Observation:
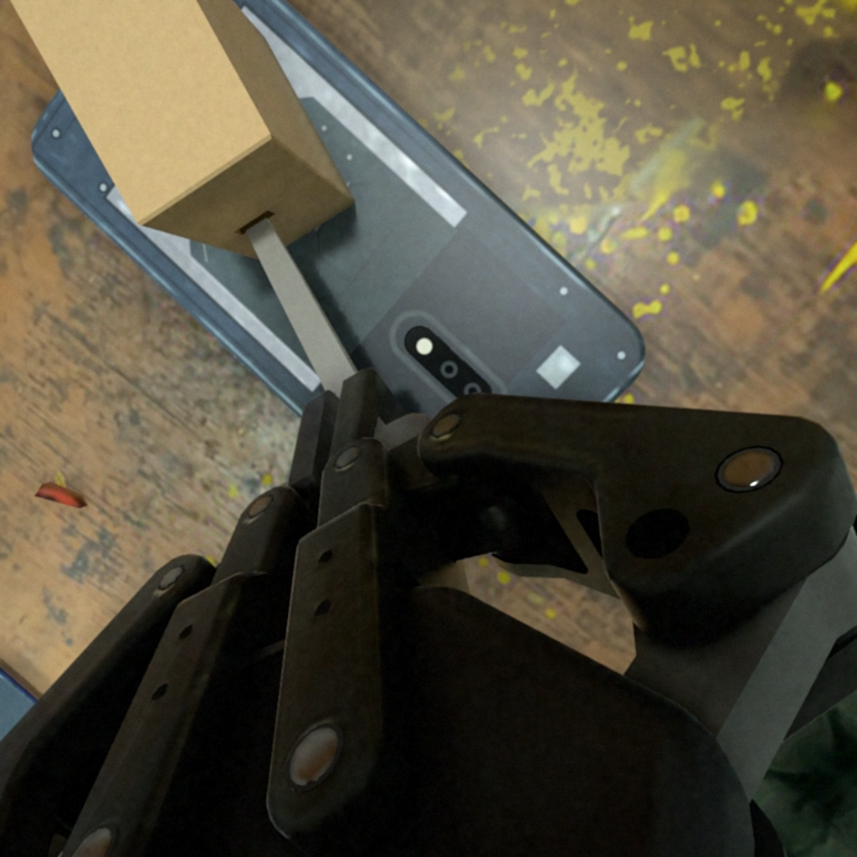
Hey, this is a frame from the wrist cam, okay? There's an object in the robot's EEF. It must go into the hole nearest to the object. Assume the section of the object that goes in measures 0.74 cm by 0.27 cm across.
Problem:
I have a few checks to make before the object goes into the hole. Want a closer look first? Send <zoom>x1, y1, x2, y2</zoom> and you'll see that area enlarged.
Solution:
<zoom>180, 170, 340, 330</zoom>
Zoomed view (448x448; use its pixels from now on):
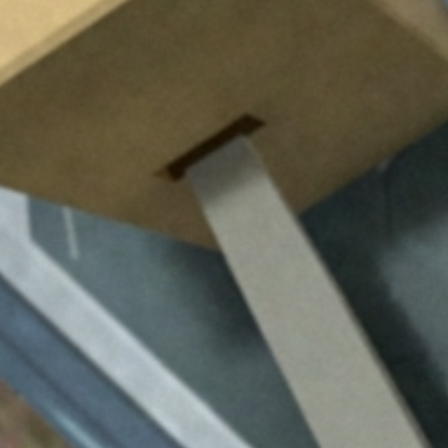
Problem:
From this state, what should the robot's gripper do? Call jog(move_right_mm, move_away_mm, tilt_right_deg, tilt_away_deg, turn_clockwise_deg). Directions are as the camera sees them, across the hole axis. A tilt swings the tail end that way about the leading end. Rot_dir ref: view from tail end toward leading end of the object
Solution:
jog(-0.3, -0.5, 1, 5, -1)
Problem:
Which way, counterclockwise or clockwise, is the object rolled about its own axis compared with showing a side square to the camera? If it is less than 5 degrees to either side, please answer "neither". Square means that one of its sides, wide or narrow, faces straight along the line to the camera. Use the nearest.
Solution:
counterclockwise
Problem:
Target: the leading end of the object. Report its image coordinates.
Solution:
(217, 155)
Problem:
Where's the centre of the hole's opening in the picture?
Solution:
(209, 148)
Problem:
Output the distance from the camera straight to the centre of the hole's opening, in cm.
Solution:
17.1 cm
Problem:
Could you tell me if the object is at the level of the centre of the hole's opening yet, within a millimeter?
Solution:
yes
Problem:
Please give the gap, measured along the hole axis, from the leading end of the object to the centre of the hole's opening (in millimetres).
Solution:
0.6 mm
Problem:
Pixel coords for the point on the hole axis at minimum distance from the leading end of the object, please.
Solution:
(213, 155)
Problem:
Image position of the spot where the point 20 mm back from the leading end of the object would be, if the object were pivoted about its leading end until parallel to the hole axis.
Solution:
(338, 371)
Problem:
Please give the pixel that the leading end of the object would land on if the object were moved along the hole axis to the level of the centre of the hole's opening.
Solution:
(213, 149)
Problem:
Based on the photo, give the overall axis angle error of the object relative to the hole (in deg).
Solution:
5 degrees
